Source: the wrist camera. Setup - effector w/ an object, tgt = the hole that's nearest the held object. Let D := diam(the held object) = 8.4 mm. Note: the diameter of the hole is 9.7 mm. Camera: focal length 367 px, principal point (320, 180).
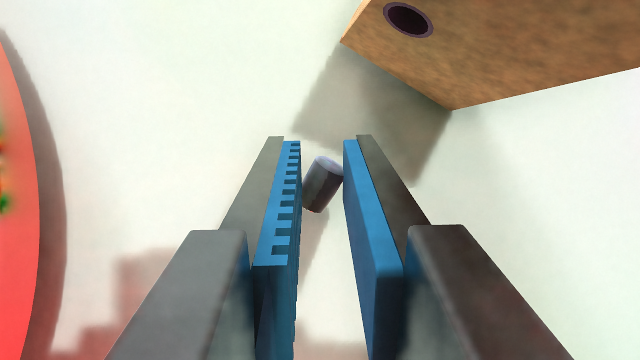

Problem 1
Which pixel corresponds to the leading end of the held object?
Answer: (332, 163)

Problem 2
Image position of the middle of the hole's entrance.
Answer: (407, 20)

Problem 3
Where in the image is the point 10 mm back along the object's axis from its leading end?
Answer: (313, 197)

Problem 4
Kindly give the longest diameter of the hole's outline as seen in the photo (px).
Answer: 44 px

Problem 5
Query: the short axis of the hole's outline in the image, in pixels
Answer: 23 px

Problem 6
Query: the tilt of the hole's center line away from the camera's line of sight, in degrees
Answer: 62°

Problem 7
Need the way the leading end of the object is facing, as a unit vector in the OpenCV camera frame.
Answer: [0.46, -0.82, -0.35]

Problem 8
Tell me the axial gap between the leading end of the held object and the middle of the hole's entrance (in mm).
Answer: 35 mm

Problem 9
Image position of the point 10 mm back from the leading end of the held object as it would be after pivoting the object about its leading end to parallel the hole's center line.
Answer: (312, 201)

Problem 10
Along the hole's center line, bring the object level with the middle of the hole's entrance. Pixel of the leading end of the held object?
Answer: (401, 32)

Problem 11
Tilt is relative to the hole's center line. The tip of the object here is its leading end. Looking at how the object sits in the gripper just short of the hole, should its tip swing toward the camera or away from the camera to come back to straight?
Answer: Its tip should swing 22° away from the camera.

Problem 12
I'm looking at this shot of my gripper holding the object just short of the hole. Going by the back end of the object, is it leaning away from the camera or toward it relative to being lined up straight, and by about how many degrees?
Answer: Away from the camera, 22°

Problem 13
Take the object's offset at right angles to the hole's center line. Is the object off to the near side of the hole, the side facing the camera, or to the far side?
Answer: far

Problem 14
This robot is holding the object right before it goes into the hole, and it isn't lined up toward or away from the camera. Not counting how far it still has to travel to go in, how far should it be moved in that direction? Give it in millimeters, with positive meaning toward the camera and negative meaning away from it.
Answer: +6 mm

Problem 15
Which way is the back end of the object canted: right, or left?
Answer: It's canted left.

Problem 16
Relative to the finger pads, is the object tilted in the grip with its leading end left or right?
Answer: right
